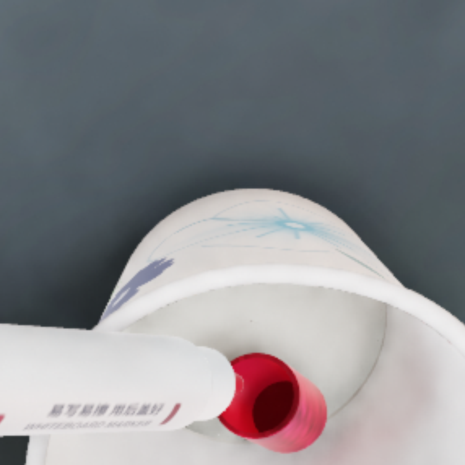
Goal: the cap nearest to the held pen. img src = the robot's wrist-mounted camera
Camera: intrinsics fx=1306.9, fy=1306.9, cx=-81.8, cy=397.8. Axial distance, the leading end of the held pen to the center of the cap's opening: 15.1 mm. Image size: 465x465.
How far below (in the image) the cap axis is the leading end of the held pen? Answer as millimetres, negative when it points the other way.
-0.1
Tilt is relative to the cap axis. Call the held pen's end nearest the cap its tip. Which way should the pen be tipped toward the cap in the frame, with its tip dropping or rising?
dropping
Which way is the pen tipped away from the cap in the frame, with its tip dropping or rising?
rising
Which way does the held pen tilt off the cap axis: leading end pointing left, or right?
Right
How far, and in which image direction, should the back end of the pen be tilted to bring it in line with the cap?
13° to the right
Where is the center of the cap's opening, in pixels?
(255, 395)
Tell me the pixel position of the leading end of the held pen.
(236, 384)
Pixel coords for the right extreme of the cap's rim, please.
(294, 393)
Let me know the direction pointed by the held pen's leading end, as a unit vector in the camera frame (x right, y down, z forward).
[0.62, 0.00, 0.78]
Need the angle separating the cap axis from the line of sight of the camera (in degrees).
13
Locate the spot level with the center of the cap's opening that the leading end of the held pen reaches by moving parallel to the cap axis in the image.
(254, 395)
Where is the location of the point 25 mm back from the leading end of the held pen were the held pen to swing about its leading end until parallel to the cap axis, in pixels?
(200, 363)
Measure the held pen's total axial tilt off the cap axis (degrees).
14
